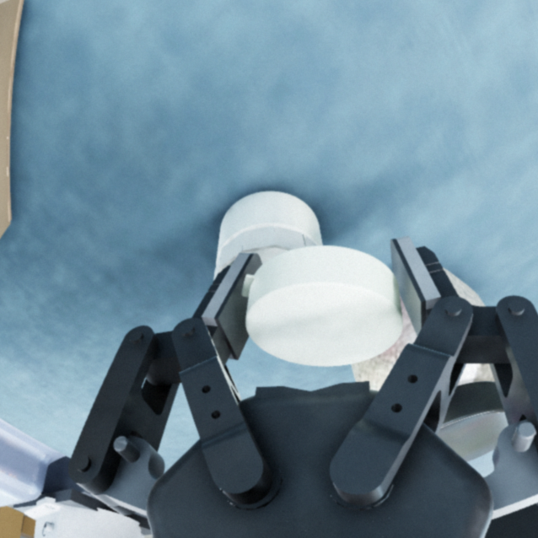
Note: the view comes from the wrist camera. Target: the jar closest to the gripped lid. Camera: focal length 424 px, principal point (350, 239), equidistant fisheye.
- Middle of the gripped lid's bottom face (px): (324, 294)
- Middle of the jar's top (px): (271, 291)
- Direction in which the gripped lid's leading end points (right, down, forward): [-0.03, -0.72, 0.69]
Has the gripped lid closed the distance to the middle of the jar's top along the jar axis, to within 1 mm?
No
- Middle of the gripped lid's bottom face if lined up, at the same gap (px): (274, 337)
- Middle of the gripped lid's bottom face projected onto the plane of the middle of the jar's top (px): (316, 249)
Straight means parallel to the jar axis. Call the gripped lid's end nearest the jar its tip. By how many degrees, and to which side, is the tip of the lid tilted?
8° to the right
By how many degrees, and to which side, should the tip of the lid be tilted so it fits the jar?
8° to the left
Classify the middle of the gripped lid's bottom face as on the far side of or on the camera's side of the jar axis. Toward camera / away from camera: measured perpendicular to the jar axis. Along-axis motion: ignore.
Camera's side
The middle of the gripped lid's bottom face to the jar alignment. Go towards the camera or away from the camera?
Away
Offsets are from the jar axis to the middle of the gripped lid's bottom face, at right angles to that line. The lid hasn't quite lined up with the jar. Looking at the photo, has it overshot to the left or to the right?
It has overshot to the right.
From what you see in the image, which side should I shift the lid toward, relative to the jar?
The left
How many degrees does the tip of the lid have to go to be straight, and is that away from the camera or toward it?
9°, away from the camera
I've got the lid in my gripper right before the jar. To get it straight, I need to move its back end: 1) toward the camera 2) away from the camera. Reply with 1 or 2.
1
